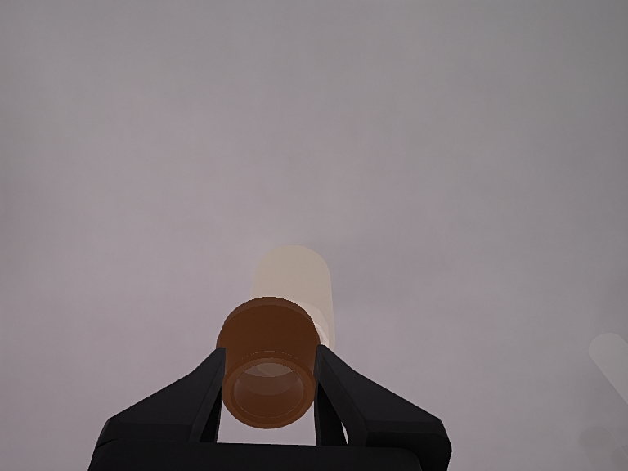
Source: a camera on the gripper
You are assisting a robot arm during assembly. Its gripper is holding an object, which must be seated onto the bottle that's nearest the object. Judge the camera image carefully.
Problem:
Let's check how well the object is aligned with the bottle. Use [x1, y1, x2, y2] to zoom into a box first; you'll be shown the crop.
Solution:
[110, 200, 340, 430]
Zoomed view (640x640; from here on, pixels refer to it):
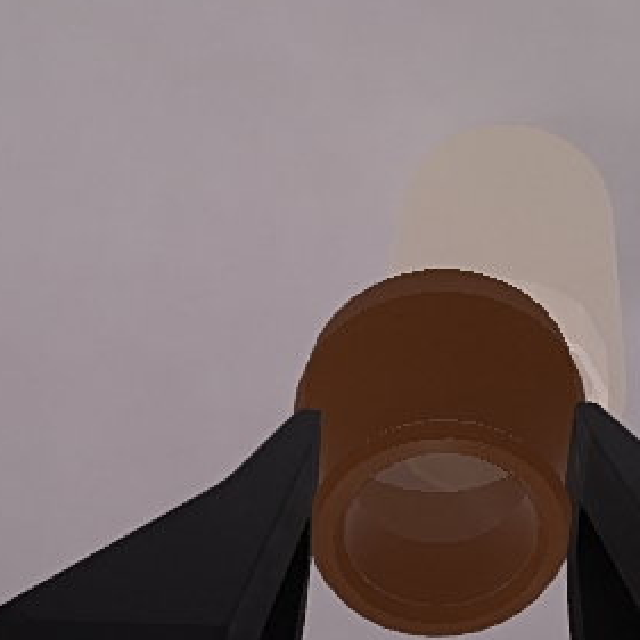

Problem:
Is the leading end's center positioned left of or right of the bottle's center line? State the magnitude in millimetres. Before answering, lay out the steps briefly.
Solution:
Leading end at (441, 384), bottle at (496, 412)
Gap along the axis ≈ 10.5 mm
Pushed straight on, it lands at (445, 344)
Its miss has a component of 55.9 px left
Scale that way ≈ 6.56 px/mm
Offset = 55.9 / 6.56 = 8.5 mm
Answer: Left, 8.5 mm

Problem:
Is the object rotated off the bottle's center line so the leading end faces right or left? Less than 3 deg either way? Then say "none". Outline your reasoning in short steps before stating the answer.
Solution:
Leading end at (441, 384)
30 mm back along its center line: (441, 520)
If it were straight, that would be at (426, 517)
The difference has a component of 15.7 px right
At about 7.89 px/mm, that's 15.7 / 7.89 = 2.0 mm
Its back end leans asin(2.0 / 30) = 4° that way, so its leading end points left
Answer: Left

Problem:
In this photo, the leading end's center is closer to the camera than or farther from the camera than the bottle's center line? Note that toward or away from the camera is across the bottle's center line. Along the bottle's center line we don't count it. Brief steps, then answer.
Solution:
Leading end at (441, 384), bottle at (496, 412)
Gap along the axis ≈ 10.5 mm
Pushed straight on, it lands at (445, 344)
Its miss has a component of 63.6 px closer to the camera
Scale that way ≈ 5.55 px/mm
Offset = 63.6 / 5.55 = 11.5 mm
Answer: Closer

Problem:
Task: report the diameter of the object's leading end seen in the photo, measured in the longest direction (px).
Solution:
267 px

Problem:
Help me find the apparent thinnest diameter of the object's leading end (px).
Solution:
222 px

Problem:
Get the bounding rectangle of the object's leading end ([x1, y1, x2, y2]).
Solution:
[307, 269, 573, 491]

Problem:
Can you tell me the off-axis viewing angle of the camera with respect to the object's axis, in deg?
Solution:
35 deg

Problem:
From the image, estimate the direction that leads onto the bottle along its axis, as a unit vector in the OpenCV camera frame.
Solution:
[-0.01, -0.40, 0.92]

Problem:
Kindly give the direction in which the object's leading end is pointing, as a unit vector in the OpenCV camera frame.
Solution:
[-0.08, -0.41, 0.91]
